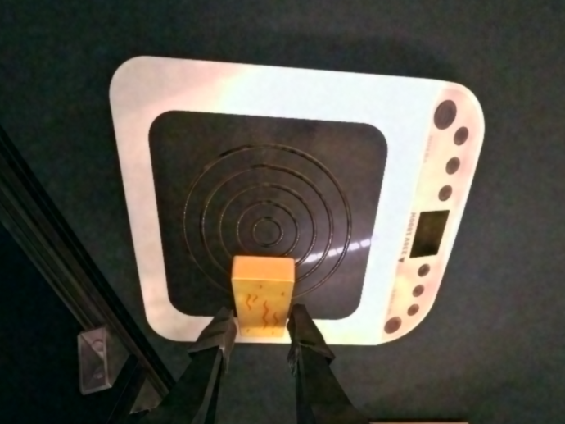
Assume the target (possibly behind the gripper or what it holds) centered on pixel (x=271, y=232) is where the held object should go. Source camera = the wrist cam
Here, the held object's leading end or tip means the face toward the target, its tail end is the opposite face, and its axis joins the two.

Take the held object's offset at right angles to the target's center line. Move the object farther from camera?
No
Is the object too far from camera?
Yes
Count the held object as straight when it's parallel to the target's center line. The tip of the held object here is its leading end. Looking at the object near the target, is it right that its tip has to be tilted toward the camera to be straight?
No
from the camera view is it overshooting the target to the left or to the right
to the left
